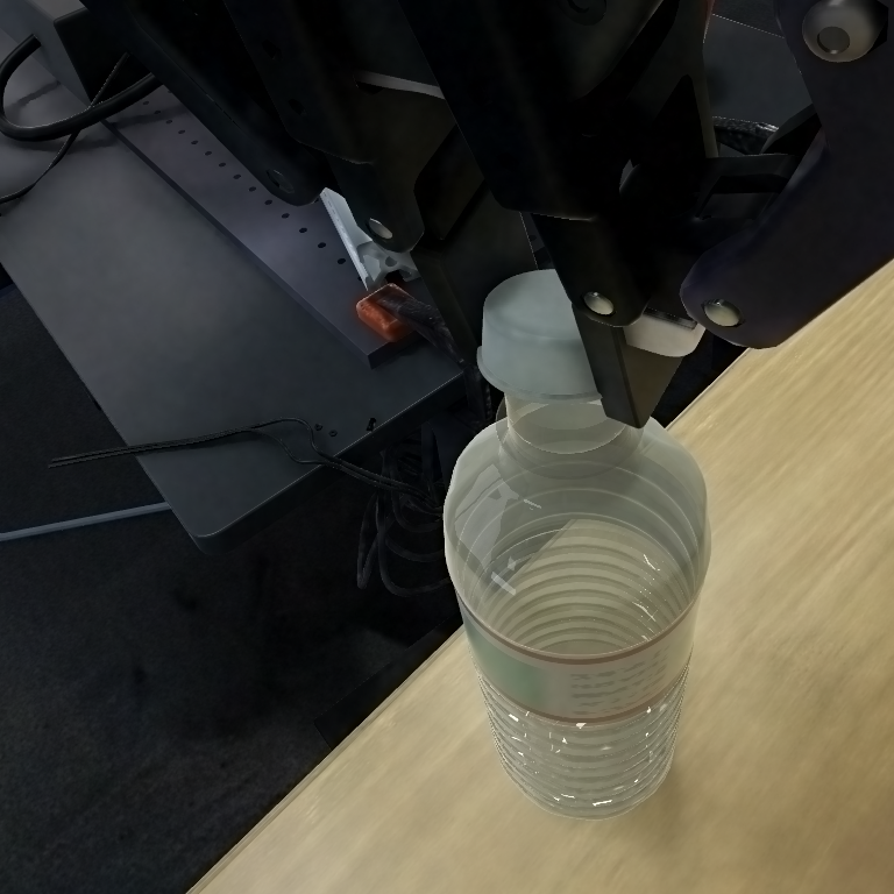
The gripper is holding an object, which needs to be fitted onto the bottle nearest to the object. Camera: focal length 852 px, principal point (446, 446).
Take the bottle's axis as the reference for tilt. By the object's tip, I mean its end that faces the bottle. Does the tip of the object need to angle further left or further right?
Further right
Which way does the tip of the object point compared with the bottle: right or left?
Left
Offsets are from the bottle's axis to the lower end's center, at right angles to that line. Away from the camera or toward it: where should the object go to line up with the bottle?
Away from it
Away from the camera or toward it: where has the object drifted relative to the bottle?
Toward it
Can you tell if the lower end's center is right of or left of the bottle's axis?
Left
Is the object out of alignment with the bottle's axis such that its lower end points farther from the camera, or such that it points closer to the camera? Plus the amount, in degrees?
12° closer
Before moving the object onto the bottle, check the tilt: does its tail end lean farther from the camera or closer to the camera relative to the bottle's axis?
Farther
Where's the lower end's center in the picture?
(554, 359)
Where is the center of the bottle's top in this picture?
(568, 405)
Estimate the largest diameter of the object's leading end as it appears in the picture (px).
157
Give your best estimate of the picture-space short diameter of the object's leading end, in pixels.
86
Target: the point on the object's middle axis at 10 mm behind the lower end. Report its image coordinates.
(558, 313)
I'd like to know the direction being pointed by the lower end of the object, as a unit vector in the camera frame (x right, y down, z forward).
[0.02, 0.78, 0.63]
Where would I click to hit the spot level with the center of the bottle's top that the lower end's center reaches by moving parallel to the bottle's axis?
(558, 414)
